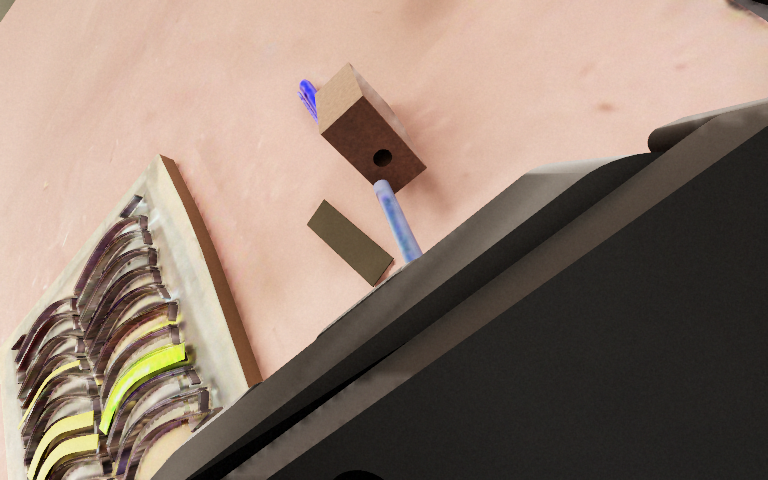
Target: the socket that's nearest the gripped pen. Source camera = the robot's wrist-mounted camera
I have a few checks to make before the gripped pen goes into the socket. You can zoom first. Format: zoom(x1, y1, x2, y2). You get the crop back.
zoom(300, 130, 420, 250)
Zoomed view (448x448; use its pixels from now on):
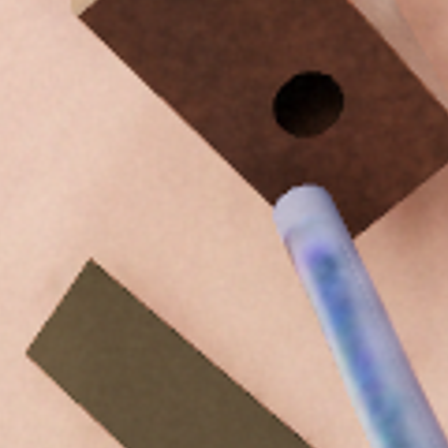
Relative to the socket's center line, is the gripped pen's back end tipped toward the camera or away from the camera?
Away
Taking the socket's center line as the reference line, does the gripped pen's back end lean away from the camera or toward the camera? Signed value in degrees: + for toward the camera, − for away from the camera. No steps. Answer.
-11
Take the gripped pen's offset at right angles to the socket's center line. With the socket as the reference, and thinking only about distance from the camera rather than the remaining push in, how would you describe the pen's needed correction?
Closer to the camera
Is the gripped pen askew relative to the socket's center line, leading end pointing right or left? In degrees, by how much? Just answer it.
Left, 4°
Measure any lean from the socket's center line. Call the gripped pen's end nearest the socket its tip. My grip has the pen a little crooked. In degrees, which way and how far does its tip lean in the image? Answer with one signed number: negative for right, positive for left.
4°
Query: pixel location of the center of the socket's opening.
[308, 104]
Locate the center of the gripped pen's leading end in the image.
[302, 211]
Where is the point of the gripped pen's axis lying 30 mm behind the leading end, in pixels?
[383, 381]
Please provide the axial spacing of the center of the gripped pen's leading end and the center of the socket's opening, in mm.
5 mm
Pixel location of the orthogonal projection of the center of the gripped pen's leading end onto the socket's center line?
[316, 125]
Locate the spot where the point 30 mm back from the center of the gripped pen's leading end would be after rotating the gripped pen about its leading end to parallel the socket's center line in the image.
[351, 352]
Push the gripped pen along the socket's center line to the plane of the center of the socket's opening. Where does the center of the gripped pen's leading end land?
[295, 189]
